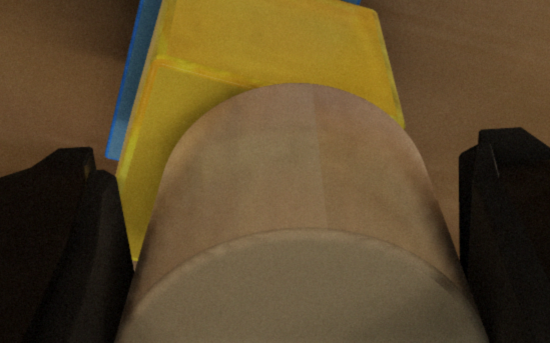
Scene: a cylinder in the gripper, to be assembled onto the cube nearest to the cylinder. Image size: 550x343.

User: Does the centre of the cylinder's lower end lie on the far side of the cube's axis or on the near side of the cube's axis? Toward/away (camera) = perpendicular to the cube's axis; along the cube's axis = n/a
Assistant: Near side
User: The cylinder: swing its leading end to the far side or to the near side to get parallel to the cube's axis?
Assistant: Near side
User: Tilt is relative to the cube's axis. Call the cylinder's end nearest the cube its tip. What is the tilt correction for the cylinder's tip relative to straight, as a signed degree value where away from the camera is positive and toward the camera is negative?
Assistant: -11°
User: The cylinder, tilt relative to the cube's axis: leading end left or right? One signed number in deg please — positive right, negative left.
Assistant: 1
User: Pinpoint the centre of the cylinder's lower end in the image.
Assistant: (295, 206)
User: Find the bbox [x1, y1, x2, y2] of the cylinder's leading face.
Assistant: [159, 82, 429, 316]
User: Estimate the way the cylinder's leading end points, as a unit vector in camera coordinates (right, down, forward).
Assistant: [-0.03, -0.37, 0.93]
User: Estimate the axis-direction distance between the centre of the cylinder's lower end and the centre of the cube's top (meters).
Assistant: 0.0038
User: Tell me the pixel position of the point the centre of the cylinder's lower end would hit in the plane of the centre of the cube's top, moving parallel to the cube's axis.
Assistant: (294, 185)
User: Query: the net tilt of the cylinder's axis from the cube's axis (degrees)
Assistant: 11
